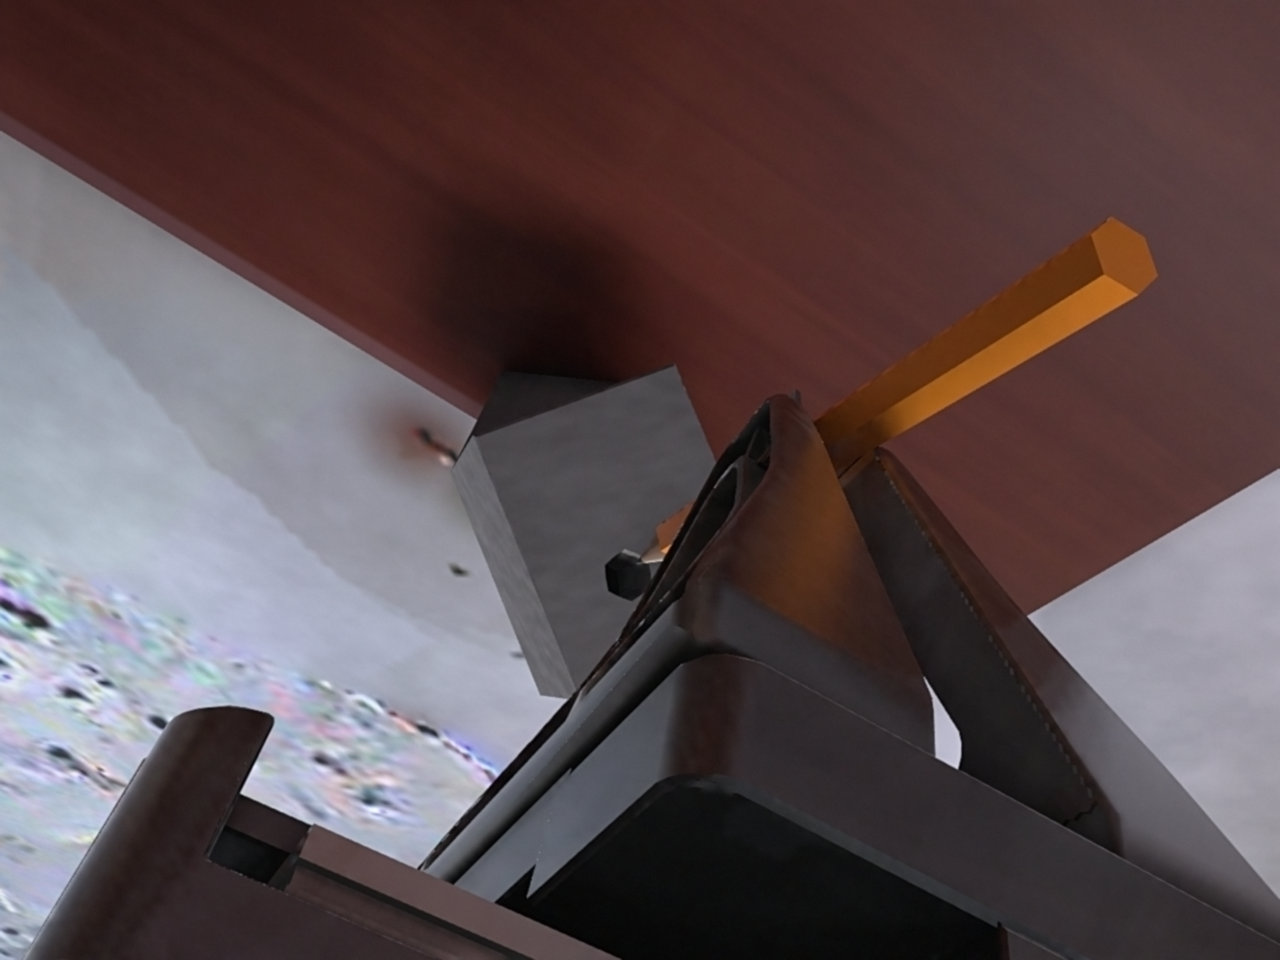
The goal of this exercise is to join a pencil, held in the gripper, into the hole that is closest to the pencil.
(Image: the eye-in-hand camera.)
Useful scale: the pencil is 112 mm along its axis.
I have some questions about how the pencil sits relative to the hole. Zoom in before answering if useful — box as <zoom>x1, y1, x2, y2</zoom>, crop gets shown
<zoom>540, 490, 700, 650</zoom>
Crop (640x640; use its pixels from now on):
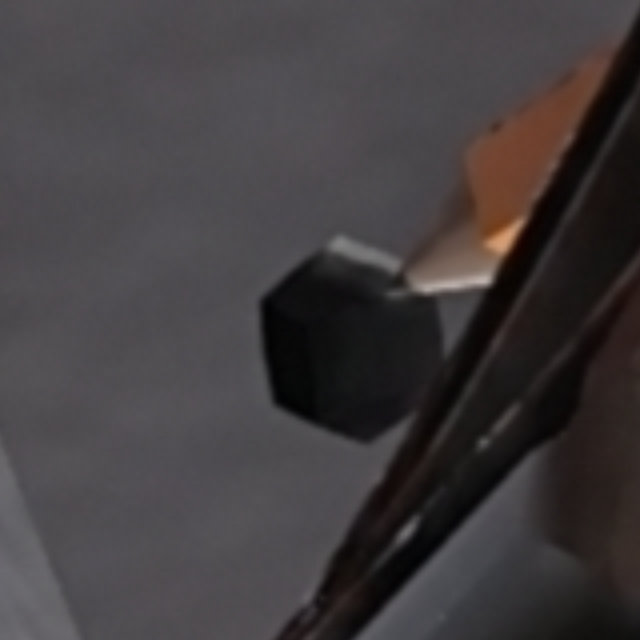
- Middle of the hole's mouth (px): (353, 341)
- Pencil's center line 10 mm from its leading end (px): (477, 235)
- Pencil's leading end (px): (386, 292)
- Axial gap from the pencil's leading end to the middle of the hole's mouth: 15.1 mm
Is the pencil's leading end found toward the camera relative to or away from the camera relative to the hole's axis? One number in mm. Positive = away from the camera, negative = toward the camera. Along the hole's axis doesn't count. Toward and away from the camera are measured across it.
-2.1
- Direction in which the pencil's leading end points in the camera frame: [-0.39, 0.31, 0.87]
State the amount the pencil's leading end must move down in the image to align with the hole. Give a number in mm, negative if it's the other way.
1.7
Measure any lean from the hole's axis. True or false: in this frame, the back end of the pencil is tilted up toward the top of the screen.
True
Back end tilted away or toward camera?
away
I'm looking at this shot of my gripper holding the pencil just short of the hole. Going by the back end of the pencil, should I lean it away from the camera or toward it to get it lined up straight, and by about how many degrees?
Toward the camera, 10°
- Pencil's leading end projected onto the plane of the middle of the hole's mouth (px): (303, 320)
